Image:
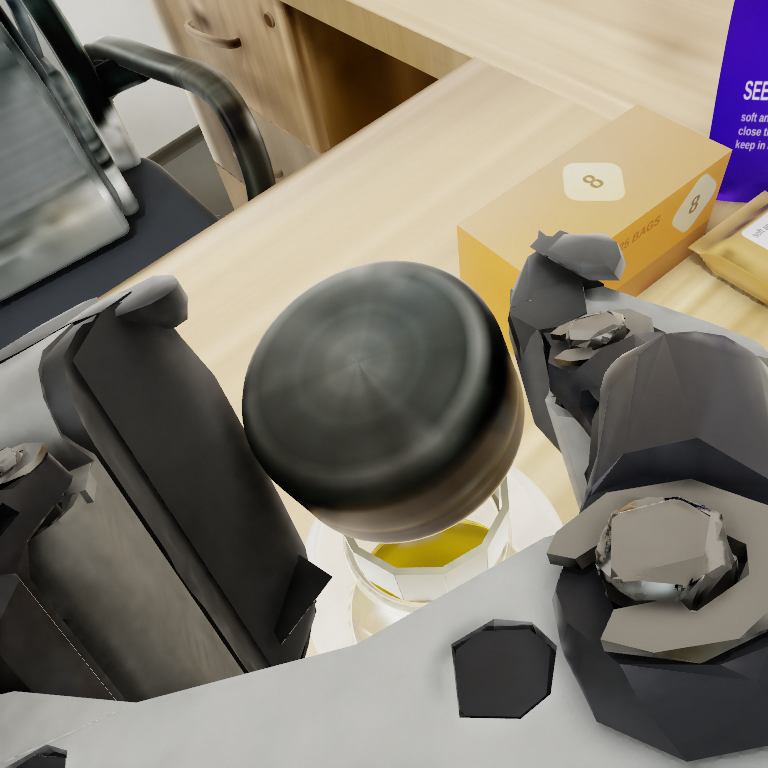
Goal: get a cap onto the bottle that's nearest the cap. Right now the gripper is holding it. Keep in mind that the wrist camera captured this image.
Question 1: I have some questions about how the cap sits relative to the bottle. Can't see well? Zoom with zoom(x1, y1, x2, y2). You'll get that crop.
zoom(240, 350, 620, 730)
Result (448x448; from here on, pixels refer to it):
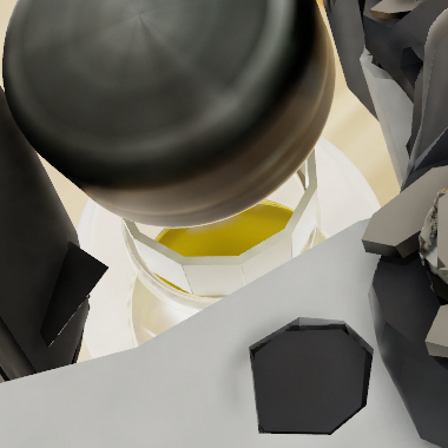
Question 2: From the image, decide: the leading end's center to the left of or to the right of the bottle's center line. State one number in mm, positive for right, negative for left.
-0.6
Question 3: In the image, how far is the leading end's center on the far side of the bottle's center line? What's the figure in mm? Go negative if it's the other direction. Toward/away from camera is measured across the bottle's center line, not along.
-0.1
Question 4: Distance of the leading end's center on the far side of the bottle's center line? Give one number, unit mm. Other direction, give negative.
-0.1
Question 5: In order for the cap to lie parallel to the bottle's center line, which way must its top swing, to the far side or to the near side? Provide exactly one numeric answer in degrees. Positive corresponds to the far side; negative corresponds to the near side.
+1
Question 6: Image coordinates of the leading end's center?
(189, 85)
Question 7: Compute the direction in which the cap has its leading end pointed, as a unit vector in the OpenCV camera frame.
[0.33, 0.49, 0.81]
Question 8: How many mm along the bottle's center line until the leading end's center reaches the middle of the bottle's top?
26.1 mm
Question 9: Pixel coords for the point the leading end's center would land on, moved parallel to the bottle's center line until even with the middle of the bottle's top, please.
(207, 164)
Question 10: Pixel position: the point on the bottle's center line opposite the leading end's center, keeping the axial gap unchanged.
(193, 83)
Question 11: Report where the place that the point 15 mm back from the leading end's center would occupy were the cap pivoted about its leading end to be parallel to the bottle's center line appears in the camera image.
(175, 24)
